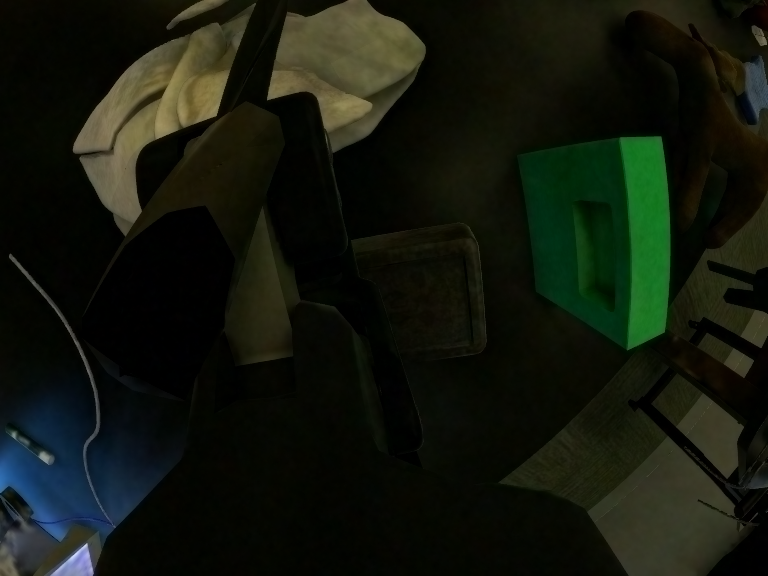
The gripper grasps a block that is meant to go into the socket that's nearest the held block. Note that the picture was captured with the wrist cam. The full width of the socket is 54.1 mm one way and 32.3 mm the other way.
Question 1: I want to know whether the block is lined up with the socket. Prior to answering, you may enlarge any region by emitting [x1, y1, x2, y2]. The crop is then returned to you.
[320, 60, 690, 430]
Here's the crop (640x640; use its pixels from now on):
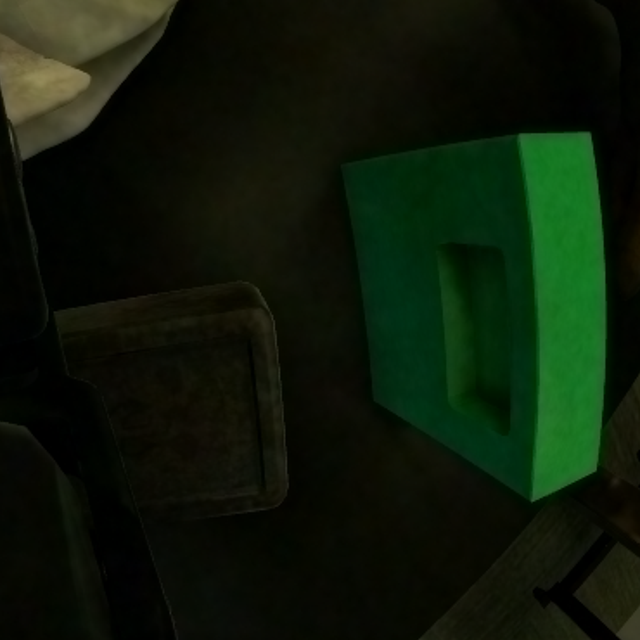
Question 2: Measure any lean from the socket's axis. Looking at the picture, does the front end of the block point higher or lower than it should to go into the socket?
lower
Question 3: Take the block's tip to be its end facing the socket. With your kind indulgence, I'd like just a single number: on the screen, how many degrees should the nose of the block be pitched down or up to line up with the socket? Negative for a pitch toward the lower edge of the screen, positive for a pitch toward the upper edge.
+6°
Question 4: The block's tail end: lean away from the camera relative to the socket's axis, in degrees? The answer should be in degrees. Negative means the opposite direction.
+10
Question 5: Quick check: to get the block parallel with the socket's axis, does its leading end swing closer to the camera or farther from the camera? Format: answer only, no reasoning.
Farther
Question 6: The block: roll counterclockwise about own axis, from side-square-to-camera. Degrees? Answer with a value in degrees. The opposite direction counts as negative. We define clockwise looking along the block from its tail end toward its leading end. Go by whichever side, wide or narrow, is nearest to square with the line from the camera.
-24
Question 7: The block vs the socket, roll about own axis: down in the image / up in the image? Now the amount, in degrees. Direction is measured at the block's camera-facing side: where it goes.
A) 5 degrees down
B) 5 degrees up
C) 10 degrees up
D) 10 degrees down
A
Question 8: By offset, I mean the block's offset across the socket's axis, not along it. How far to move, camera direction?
5.8 mm away from the camera.
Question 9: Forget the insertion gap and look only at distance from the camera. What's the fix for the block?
Move it away from the camera.
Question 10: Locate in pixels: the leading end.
(277, 389)
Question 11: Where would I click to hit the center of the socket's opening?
(474, 336)
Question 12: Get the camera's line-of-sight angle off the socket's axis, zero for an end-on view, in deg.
53 degrees
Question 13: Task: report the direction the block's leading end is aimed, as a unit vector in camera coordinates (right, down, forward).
[0.97, -0.14, -0.18]
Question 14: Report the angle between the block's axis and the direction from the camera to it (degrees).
84 degrees
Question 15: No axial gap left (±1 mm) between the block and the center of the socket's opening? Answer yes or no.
No
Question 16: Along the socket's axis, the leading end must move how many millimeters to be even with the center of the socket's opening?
66.4 mm
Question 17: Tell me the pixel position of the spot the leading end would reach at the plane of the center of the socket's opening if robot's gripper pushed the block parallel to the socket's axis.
(486, 334)
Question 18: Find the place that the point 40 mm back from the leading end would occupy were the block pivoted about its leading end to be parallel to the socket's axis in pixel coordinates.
(119, 429)
